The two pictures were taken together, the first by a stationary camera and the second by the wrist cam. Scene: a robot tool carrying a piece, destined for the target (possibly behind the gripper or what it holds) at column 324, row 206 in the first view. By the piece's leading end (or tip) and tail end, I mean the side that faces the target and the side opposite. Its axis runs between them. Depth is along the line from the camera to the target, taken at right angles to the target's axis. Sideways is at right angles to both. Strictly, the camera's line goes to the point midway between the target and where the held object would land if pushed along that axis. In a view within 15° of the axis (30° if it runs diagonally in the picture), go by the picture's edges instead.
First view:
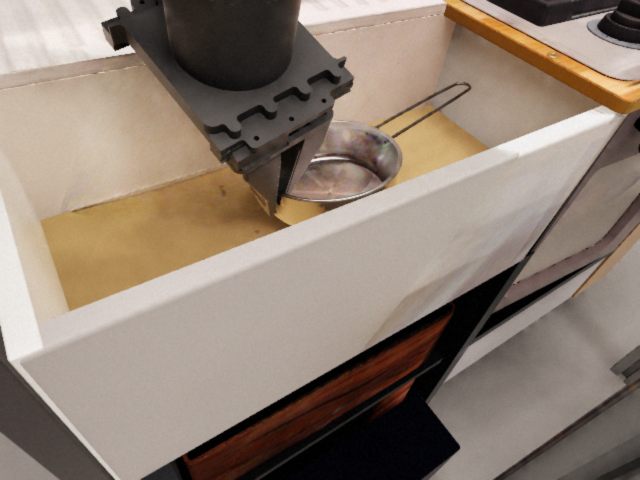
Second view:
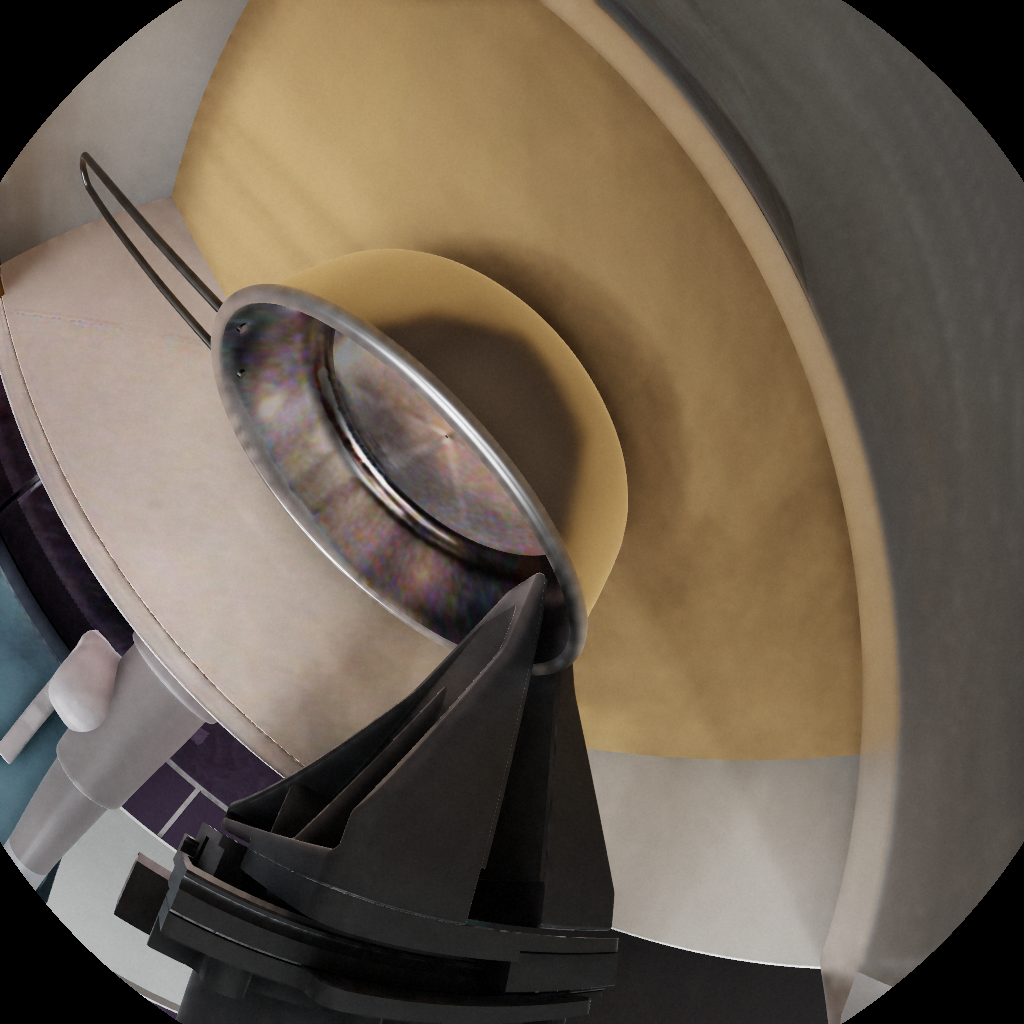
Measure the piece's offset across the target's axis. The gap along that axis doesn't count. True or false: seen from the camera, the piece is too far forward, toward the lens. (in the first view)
False
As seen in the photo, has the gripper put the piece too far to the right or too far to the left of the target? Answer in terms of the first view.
It has put it too far to the right.
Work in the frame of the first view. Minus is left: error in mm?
1.6 mm
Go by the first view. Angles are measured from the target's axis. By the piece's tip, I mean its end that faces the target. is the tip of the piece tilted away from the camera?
no
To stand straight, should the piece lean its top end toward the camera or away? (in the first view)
toward
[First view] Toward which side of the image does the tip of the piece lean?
Right
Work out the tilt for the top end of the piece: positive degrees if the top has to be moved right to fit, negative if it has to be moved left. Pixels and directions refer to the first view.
+9°
